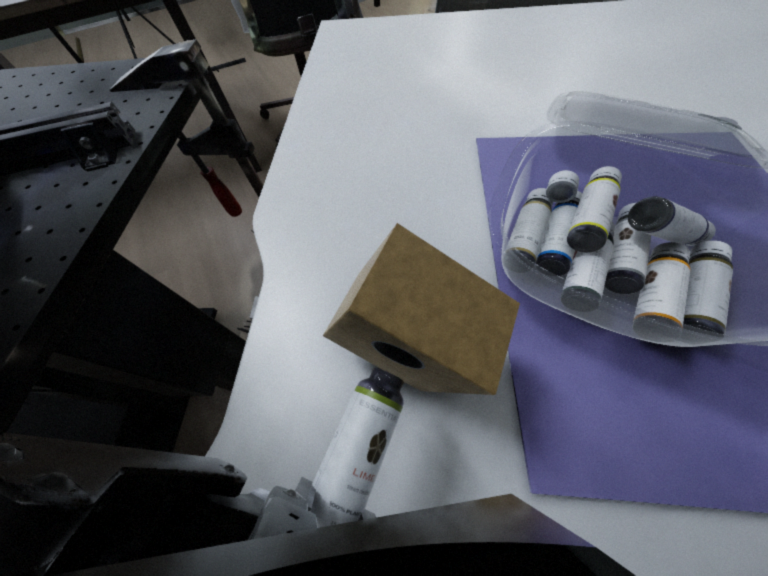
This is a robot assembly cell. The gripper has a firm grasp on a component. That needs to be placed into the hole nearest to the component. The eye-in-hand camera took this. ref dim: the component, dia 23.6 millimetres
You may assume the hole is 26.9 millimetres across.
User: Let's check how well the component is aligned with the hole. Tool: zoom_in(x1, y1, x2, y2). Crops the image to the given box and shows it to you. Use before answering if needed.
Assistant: zoom_in(210, 306, 480, 576)
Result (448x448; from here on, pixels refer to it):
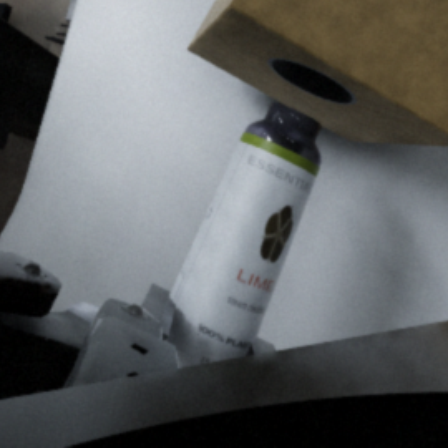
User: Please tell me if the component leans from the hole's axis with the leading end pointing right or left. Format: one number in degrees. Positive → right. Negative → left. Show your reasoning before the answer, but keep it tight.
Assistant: Leading end at [295, 114]
50 mm back along its center line: [217, 305]
If it were straight, that would be at [212, 303]
The difference has a component of 5.0 px right
At about 4.1 px/mm, that's 5.0 / 4.1 = 1.2 mm
Its back end leans asin(1.2 / 50) = 1° that way, so its leading end points left
Answer: -1
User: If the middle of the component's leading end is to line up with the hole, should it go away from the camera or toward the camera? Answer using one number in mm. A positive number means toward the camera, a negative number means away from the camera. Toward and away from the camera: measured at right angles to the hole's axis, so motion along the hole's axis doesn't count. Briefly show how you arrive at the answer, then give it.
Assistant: Leading end at [295, 114], hole at [311, 82]
Gap along the axis ≈ 11.2 mm
Pushed straight in, it lands at [311, 80]
Its miss has a component of 1.8 px toward the camera
Scale that way ≈ 0.84 px/mm
Offset = 1.8 / 0.84 = 2.1 mm
Answer: -2.1
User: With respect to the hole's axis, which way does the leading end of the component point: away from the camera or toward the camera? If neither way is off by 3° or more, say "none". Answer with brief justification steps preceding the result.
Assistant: If it were straight, the component would be seen about 80° from end-on
It's seen about 81° from end-on
Its back end leans 81 - 80 = 1° away from the camera, so its leading end points toward the camera
Answer: none
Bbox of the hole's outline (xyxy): [271, 59, 352, 103]
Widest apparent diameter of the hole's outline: 89 px
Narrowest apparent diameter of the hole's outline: 22 px
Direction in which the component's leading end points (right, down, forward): [0.40, -0.82, 0.41]
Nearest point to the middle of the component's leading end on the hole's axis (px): [295, 116]
